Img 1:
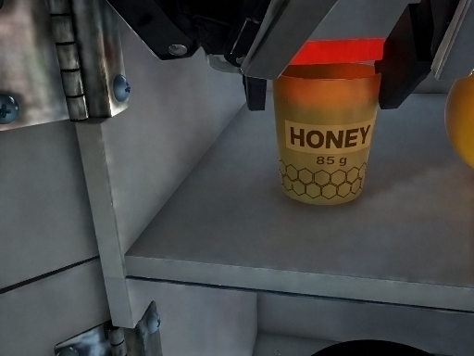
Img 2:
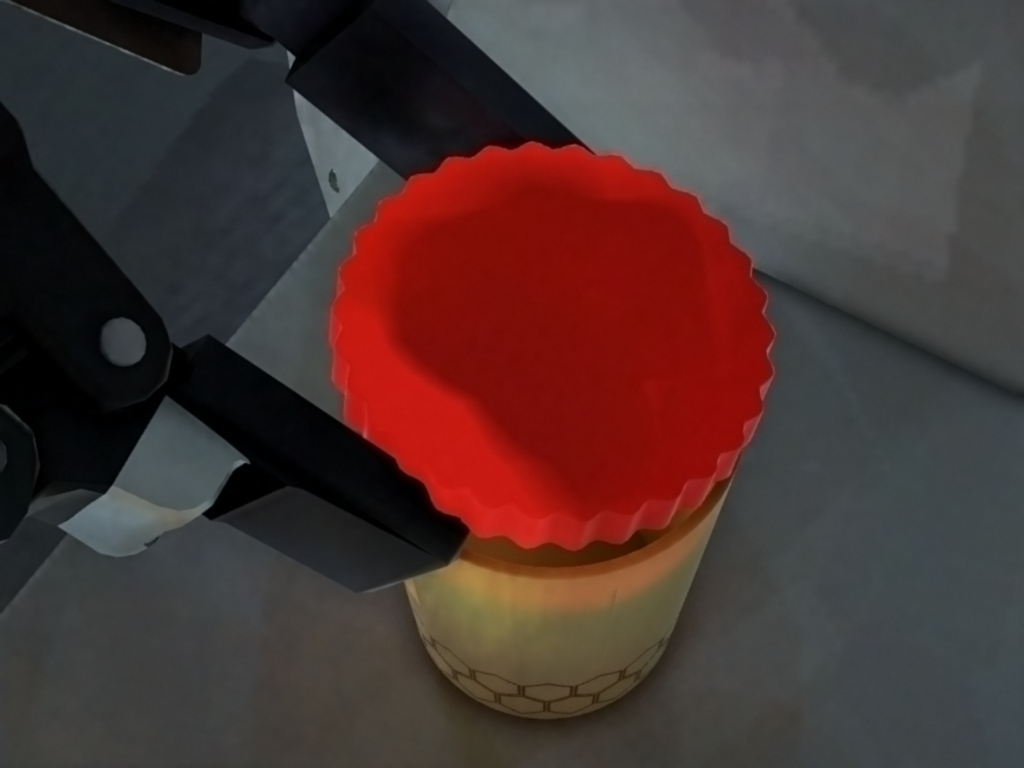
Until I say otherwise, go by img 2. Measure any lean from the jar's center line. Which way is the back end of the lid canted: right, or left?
It's canted right.
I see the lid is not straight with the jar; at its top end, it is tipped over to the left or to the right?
It is tipped to the right.
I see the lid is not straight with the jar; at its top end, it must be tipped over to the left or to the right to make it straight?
It must be tipped to the left.
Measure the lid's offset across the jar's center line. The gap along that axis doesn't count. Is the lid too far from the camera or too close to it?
Too far from the camera, by 4.3 mm.
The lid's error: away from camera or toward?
Away from the camera.
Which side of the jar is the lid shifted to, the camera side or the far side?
The far side, 4.3 mm.
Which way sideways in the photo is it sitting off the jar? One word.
left
